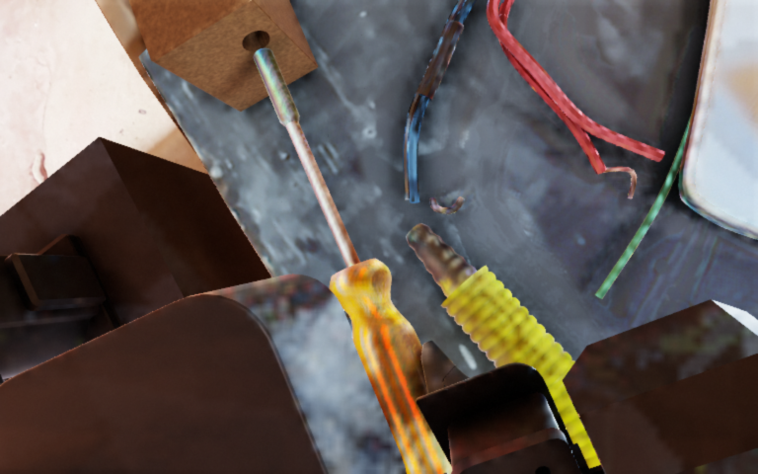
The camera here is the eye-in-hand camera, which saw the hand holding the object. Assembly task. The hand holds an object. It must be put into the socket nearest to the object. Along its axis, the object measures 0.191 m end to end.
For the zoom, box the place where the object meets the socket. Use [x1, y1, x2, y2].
[200, 20, 330, 150]
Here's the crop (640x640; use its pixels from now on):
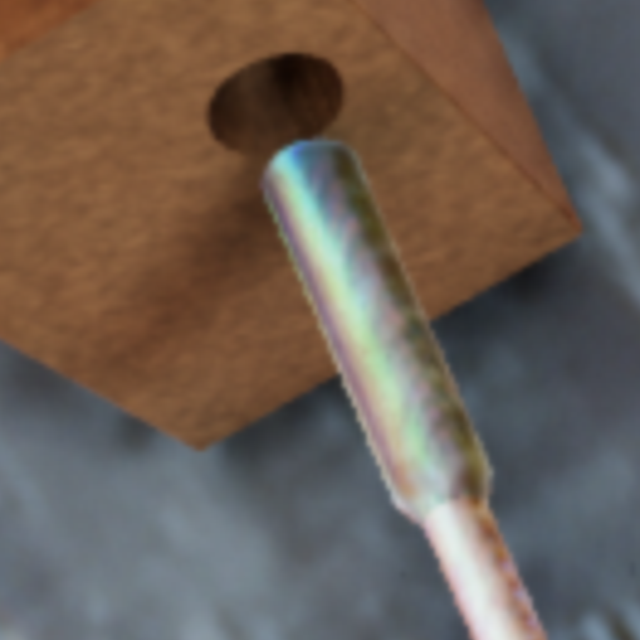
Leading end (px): [307, 167]
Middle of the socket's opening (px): [276, 105]
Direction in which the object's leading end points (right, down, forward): [-0.39, -0.91, 0.15]
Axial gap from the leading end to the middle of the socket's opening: 1.9 mm
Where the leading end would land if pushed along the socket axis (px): [299, 148]
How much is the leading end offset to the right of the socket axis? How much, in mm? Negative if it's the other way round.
0.4
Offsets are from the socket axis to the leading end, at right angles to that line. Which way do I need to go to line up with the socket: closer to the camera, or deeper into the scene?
Closer to the camera.
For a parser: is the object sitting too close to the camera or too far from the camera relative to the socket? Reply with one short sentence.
It is too far from the camera.
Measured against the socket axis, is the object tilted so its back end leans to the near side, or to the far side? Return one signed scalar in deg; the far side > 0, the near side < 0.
0.7
